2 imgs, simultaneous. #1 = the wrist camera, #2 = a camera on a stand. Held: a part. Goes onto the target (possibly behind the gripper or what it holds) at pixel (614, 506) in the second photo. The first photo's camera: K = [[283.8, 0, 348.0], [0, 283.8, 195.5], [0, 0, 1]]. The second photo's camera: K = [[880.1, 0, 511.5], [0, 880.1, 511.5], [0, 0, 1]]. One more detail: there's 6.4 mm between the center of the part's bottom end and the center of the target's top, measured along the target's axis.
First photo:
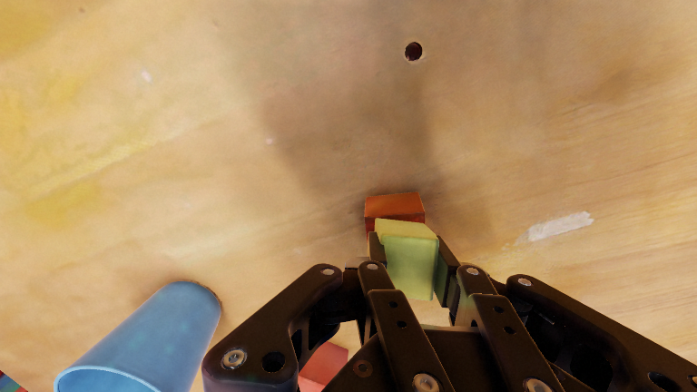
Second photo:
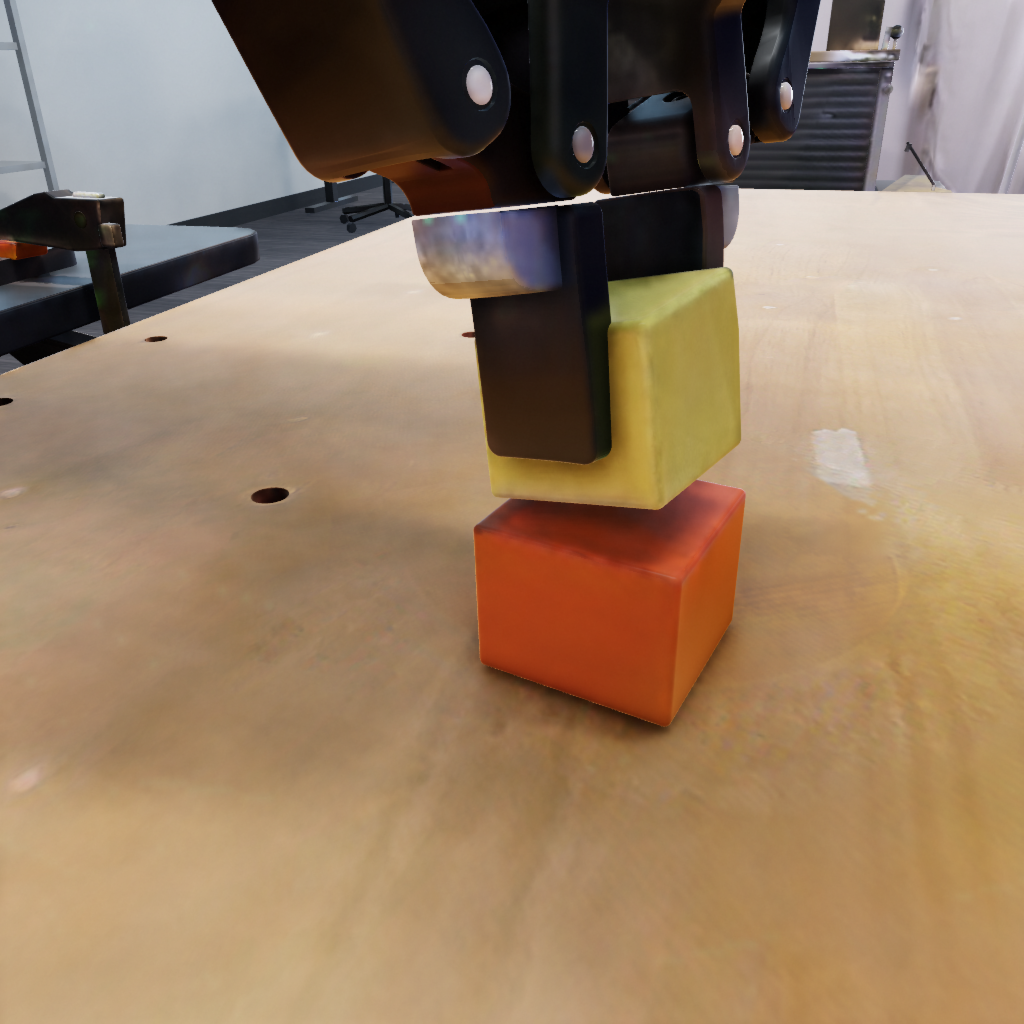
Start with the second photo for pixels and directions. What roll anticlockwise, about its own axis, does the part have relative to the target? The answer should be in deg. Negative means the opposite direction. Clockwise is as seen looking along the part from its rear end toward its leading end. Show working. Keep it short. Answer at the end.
Across its leading end, its midline runs from (540, 468) to (707, 475)
Matched to the target, that would run from (533, 473) to (713, 469)
So it's rolled about 9° clockwise
Answer: -9

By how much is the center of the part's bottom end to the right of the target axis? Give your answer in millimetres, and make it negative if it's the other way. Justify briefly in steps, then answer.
Leading end at (618, 471), target at (614, 506)
Gap along the axis ≈ 6.4 mm
Pushed straight on, it lands at (616, 505)
Its miss has a component of 1.9 px to the right
Scale that way ≈ 5.77 px/mm
Offset = 1.9 / 5.77 = 0.3 mm
Answer: +0.3

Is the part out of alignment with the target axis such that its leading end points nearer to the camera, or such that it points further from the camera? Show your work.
If it were straight, the part would be seen about 66° from end-on
It's seen about 71° from end-on
Its rear end leans 71 - 66 = 5° further from the camera, so its leading end points nearer to the camera
Answer: nearer
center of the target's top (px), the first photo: (396, 239)
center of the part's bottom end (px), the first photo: (397, 245)
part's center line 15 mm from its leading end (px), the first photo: (399, 256)
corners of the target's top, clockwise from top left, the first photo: (362, 216), (425, 211), (427, 261), (369, 265)
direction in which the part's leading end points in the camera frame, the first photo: [0.11, -0.21, 0.97]
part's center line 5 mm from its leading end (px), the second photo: (612, 444)
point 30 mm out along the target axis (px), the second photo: (621, 337)
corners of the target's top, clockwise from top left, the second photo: (467, 527), (566, 450), (750, 486), (679, 581)
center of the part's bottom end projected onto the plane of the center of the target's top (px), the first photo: (396, 239)

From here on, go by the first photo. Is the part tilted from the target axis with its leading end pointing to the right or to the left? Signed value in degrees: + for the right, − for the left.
0

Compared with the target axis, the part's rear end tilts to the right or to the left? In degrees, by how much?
0°
